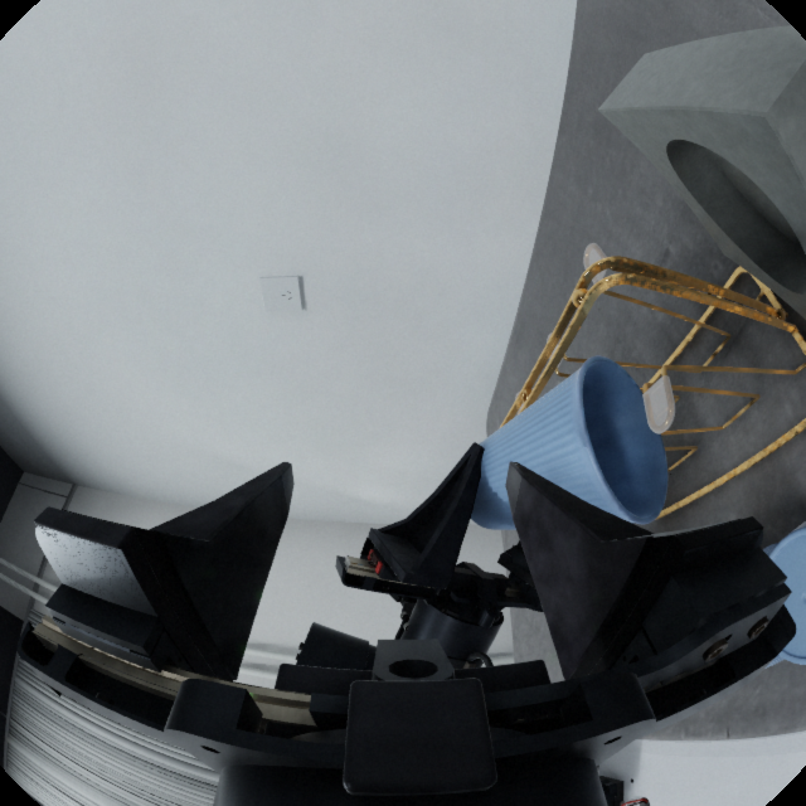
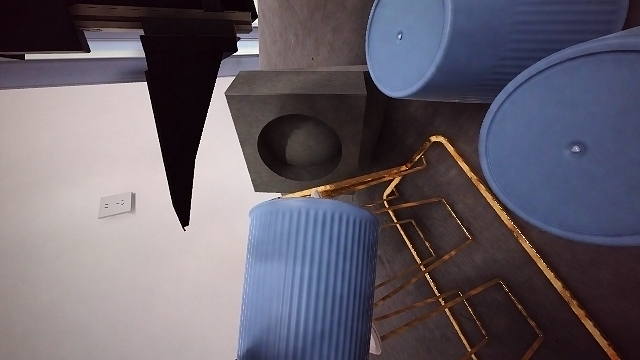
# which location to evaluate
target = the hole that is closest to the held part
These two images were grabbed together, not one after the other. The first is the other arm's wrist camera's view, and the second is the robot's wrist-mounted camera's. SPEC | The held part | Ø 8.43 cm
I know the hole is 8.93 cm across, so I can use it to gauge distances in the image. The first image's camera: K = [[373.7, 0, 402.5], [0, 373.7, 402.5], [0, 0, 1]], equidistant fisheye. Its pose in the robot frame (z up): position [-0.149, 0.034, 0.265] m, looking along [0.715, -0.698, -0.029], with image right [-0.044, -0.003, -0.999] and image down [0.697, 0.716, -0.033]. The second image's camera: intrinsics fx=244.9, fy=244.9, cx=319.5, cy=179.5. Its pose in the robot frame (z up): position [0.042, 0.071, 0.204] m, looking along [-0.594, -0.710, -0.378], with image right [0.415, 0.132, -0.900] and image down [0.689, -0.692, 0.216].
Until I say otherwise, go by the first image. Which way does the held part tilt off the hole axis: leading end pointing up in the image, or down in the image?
down
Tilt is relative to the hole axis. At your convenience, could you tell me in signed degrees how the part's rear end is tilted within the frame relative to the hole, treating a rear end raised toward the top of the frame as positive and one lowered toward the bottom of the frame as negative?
+12°
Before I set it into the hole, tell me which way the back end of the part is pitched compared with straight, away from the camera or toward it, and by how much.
Away from the camera by 11°
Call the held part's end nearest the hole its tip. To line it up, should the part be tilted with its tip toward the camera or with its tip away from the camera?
Tilt it 11° with its tip away from the camera.
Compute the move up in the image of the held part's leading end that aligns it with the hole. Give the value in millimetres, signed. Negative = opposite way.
37.7
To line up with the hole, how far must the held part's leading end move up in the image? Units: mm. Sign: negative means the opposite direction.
37.7
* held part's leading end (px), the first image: (631, 435)
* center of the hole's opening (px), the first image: (739, 216)
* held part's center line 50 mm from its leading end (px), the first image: (555, 465)
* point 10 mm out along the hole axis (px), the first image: (727, 230)
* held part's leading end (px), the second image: (314, 223)
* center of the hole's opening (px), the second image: (299, 151)
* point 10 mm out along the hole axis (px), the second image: (298, 157)
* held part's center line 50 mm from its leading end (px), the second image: (307, 310)
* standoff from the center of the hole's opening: 109.8 mm
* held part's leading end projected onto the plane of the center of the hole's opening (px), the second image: (322, 128)
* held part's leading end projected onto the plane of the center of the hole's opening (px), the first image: (798, 279)
